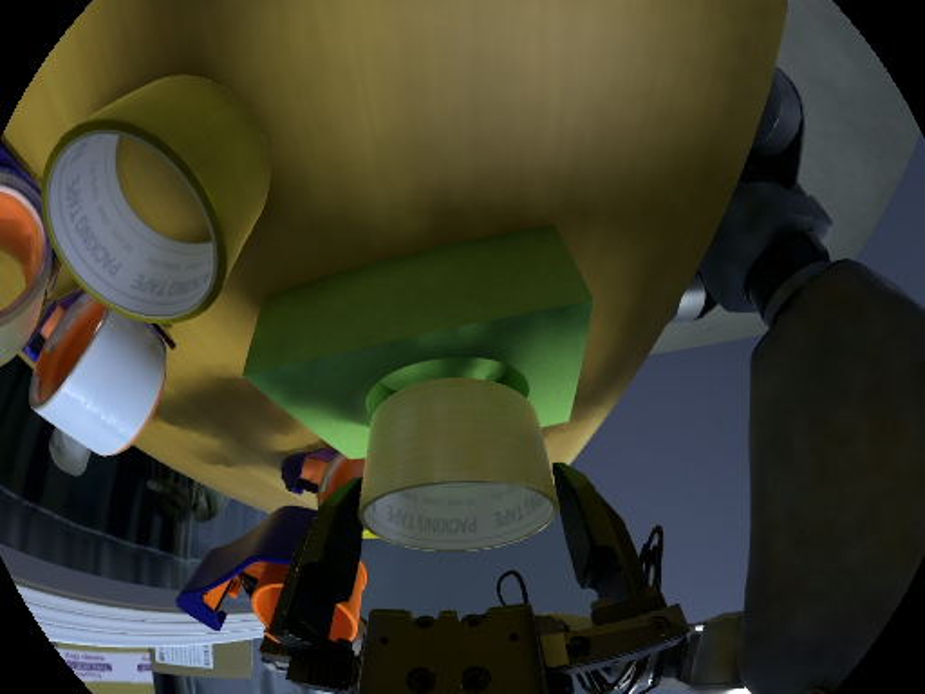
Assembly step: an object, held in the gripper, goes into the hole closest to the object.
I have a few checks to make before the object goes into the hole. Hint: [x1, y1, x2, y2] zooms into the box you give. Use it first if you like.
[310, 260, 630, 580]
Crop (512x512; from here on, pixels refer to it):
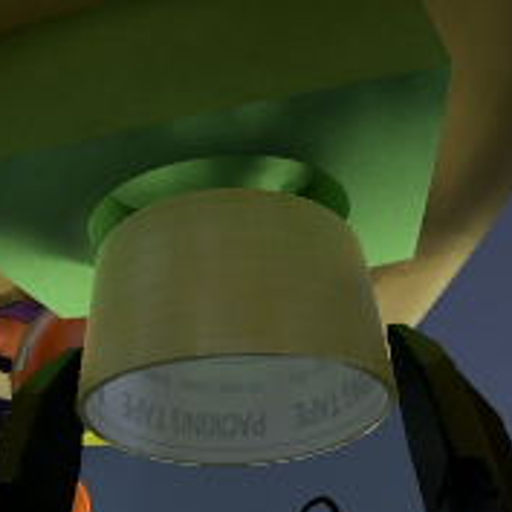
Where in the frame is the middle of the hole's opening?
(220, 231)
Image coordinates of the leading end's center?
(231, 281)
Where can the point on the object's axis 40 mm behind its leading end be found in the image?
(236, 406)
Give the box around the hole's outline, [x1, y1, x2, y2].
[88, 156, 349, 282]
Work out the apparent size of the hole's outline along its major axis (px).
262 px
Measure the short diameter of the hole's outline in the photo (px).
124 px
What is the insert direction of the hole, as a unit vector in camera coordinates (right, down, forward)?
[-0.12, -0.80, 0.59]
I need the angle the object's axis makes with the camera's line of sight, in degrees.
55 deg
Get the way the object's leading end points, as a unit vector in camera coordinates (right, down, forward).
[-0.05, -0.64, 0.76]
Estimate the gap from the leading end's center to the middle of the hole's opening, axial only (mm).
17.5 mm
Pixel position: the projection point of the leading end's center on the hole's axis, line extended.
(226, 283)
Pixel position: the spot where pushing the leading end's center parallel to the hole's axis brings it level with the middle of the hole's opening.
(225, 229)
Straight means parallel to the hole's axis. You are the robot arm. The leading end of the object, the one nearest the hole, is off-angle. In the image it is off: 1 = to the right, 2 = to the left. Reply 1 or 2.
1
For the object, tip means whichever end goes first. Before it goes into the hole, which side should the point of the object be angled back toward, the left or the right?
It should be angled back toward the left.
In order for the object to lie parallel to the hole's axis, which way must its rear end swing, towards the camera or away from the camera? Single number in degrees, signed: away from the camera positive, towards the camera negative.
+13
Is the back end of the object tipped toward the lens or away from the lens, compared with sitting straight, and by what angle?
Toward the lens, 13°
